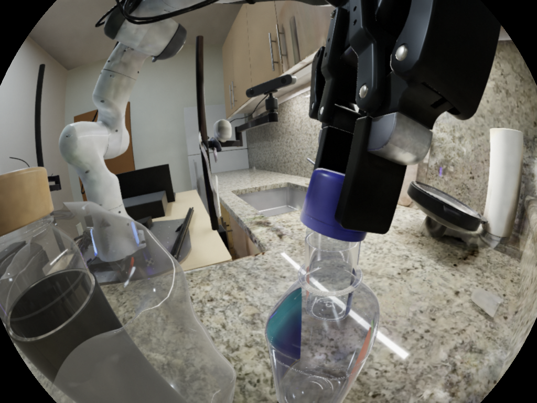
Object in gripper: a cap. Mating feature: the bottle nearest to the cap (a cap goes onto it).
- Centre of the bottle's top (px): (332, 239)
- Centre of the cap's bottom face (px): (332, 226)
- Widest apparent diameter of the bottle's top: 55 px
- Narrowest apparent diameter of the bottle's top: 24 px
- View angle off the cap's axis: 74.2°
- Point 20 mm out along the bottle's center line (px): (333, 196)
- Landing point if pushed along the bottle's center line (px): (332, 239)
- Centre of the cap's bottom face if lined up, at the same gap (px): (332, 226)
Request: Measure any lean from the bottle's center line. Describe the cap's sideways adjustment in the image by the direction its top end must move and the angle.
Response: Left, 16.3°
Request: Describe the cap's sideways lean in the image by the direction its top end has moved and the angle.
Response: Right, 16.3°
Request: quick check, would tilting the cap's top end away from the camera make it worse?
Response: yes
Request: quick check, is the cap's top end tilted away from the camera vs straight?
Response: yes
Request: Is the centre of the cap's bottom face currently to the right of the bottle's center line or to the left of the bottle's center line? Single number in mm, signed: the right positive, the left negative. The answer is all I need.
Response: 0
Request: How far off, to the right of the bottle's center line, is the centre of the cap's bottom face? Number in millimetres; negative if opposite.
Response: 0
